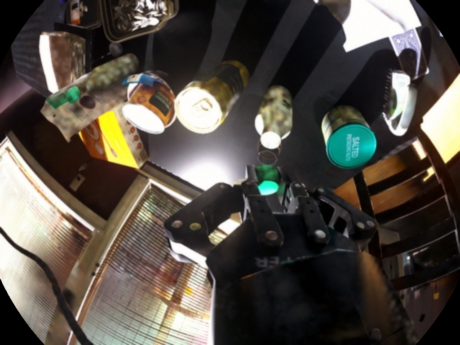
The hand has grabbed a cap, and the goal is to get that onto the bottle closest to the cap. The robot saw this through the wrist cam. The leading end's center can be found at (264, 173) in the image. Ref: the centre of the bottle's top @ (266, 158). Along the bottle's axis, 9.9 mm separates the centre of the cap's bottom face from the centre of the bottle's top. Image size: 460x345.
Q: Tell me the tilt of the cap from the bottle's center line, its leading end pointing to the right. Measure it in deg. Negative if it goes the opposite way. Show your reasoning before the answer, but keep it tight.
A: Leading end at (264, 173)
10 mm back along its center line: (265, 181)
If it were straight, that would be at (263, 180)
The difference has a component of 2.4 px to the right
At about 1.05 px/mm, that's 2.4 / 1.05 = 2.3 mm
Its rear end leans asin(2.3 / 10) = 13° that way, so its leading end points to the left
Final answer: -13

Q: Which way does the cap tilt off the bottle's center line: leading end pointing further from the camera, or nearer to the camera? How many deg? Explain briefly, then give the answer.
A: Leading end at (264, 173)
10 mm back along its center line: (265, 181)
If it were straight, that would be at (263, 180)
The difference has a component of 0.4 px further from the camera
At about 0.69 px/mm, that's 0.4 / 0.69 = 0.6 mm
Its rear end leans asin(0.6 / 10) = 3° that way, so its leading end points nearer to the camera
Final answer: Nearer, 3°

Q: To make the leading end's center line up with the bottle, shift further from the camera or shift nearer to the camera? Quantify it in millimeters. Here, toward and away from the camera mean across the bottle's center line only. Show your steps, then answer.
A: Leading end at (264, 173), bottle at (266, 158)
Gap along the axis ≈ 9.9 mm
Pushed straight on, it lands at (266, 166)
Its miss has a component of 7.9 px further from the camera
Scale that way ≈ 0.73 px/mm
Offset = 7.9 / 0.73 = 10.8 mm
Final answer: Nearer, 10.8 mm
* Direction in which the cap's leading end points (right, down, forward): [0.05, -0.78, 0.63]
